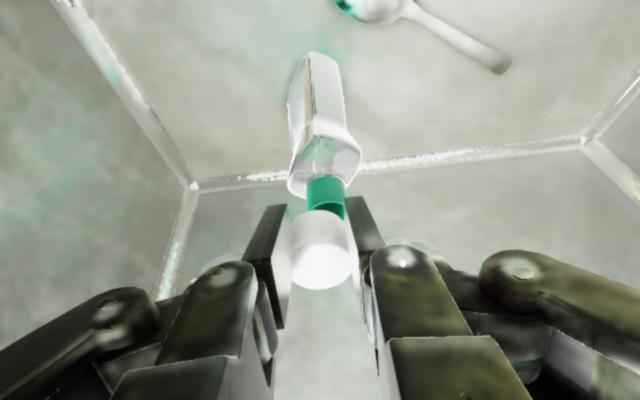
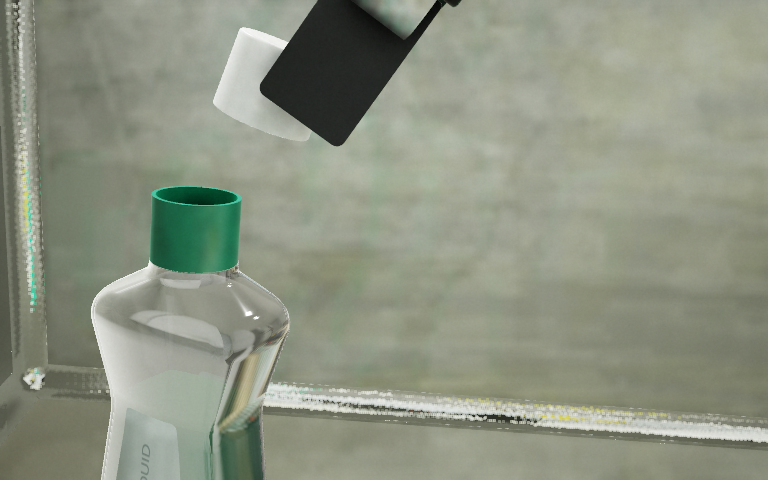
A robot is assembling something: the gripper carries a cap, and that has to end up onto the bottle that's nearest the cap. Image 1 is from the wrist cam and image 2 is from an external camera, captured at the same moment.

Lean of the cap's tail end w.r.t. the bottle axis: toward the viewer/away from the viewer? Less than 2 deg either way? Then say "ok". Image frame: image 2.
Toward

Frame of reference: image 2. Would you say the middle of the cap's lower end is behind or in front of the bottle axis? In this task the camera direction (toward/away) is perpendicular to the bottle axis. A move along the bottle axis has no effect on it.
Behind

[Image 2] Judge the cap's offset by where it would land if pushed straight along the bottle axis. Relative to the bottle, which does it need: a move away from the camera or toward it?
toward

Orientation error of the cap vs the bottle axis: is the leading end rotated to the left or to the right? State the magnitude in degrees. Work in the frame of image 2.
Left, 17 deg

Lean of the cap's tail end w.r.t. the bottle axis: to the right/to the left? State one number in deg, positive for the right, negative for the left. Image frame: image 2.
17

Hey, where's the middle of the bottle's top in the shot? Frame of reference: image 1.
(328, 214)

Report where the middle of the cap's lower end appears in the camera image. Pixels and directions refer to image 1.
(316, 233)

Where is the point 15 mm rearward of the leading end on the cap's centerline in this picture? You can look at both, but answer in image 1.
(320, 261)

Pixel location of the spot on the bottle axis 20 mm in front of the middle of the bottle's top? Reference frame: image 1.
(333, 252)

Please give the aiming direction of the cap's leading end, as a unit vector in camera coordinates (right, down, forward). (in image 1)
[-0.09, -0.56, 0.82]

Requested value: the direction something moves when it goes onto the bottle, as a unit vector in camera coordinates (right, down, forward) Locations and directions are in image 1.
[-0.09, -0.78, 0.62]

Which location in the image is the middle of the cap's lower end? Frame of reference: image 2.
(261, 120)

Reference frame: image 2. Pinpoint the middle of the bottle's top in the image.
(197, 195)

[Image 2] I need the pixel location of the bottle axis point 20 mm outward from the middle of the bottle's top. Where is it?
(200, 108)

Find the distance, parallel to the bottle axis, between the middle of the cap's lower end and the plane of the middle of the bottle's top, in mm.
17.7 mm

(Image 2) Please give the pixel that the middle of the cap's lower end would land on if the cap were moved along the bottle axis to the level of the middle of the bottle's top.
(256, 195)

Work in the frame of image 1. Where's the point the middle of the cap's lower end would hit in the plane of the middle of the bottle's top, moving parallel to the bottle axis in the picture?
(313, 199)

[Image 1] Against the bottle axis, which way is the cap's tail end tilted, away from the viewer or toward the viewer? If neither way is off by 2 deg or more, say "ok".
Toward

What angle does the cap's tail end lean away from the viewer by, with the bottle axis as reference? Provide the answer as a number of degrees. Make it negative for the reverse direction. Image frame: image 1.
-17

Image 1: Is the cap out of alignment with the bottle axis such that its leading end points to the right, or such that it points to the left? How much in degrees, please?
Left, 2 deg
